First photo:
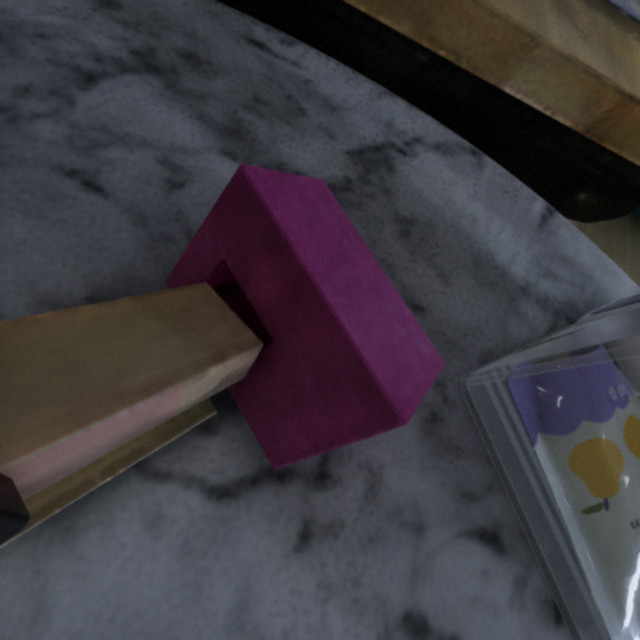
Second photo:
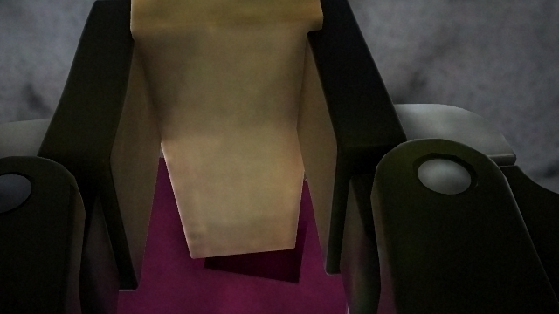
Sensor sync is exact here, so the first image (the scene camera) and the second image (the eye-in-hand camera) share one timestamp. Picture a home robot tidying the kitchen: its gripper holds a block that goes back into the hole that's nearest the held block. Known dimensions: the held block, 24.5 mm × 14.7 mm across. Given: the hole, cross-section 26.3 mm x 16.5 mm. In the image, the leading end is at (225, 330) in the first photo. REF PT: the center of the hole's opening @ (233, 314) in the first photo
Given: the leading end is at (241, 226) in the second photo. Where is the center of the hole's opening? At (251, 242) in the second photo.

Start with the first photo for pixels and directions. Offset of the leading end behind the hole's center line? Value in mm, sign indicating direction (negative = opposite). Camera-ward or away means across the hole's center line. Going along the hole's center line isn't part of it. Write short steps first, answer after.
The first photo: leading end at (225, 330), hole at (233, 314)
The second photo: leading end at (241, 226), hole at (251, 242)
Let g be the gap along the axis, d the offset away from the first photo's camera, and s the offset downward in the first photo
s ≈ 3.5 mm
In the first photo it looks 3.1 mm out along the axis: 0.78 g + 0.63 d - 0.02 s = 3.1
In the second photo it looks 3.9 mm out along the axis: 0.4 g + 0.8 d + 0.43 s = 3.9
Solving: g = 2.8 mm, d = 1.6 mm
Answer: +1.6

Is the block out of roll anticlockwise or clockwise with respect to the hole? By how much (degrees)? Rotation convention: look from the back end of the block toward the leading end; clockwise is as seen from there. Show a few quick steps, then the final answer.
Across its leading end, its midline runs from (199, 300) to (254, 362)
Matched to the hole, that would run from (203, 292) to (249, 368)
So it's rolled about 16° anticlockwise
Answer: 16° anticlockwise

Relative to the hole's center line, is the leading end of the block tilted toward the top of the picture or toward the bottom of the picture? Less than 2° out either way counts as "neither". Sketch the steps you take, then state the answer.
Leading end at (225, 330)
30 mm back along its center line: (106, 373)
If it were straight, that would be at (105, 371)
The difference has a component of 1.9 px toward the bottom of the picture
At about 5.11 px/mm, that's 1.9 / 5.11 = 0.4 mm
Its back end leans asin(0.4 / 30) = 1° that way, so its leading end points toward the top of the picture
Answer: neither

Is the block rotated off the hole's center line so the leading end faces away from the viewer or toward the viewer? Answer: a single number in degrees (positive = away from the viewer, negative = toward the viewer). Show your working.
If it were straight, the block would be seen about 53° from end-on
It's seen about 53° from end-on
Its back end leans 53 - 53 = 0°
Answer: 0

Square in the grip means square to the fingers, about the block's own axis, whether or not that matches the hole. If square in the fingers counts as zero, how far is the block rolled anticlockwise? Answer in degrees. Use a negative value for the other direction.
+2

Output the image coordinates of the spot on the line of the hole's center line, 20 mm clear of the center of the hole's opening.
(164, 334)

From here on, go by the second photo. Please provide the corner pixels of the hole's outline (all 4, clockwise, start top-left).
(205, 204), (308, 221), (299, 283), (189, 265)

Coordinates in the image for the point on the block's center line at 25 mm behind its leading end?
(237, 173)

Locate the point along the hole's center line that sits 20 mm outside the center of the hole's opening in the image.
(250, 204)

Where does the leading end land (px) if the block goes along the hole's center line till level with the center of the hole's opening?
(241, 231)

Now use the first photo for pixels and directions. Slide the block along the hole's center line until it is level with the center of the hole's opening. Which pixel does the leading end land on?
(233, 327)
